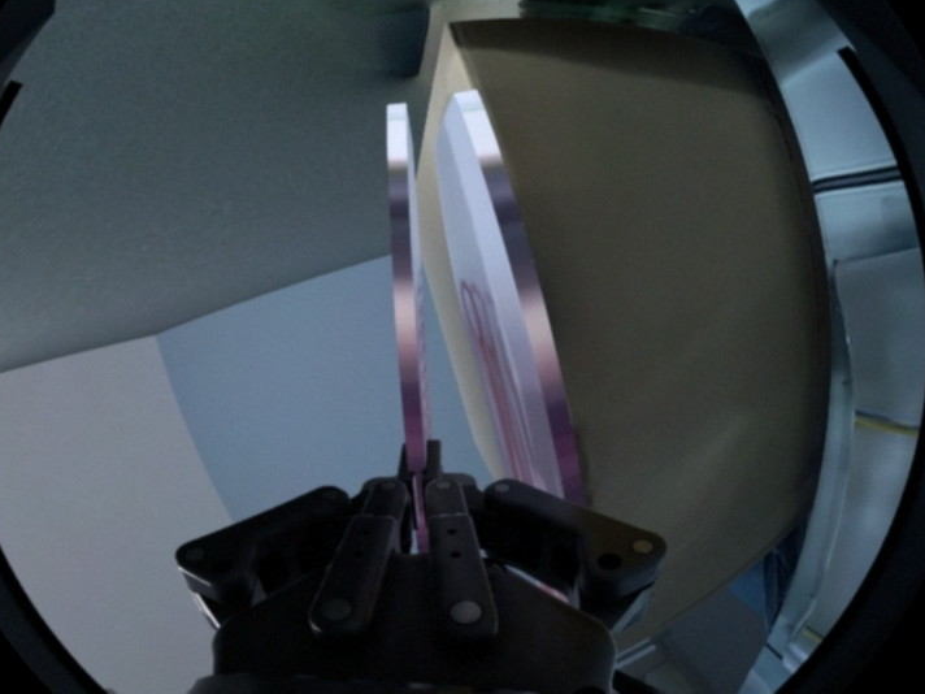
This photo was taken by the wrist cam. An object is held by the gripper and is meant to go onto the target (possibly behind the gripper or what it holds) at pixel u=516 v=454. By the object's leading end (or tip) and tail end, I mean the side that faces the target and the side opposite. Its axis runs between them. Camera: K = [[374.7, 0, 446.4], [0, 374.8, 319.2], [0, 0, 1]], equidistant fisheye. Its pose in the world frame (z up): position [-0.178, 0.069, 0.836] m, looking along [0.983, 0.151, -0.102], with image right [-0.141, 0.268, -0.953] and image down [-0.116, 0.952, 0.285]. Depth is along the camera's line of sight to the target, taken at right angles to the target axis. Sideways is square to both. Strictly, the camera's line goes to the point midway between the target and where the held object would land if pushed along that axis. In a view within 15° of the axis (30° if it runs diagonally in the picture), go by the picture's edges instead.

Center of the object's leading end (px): [429, 437]
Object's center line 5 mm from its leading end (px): [419, 437]
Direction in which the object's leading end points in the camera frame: [1.00, -0.06, 0.03]
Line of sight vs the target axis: 80 degrees
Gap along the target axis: 38.1 mm

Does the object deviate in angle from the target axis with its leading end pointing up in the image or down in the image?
Down

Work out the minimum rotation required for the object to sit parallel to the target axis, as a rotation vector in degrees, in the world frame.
[-13, -6, 0]

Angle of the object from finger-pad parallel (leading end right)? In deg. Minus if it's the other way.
89

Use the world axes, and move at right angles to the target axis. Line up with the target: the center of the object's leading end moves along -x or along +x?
-x

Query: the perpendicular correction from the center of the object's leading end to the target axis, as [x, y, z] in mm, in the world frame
[-21.6, 13.3, 0.0]

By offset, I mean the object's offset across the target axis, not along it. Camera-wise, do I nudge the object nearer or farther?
nearer
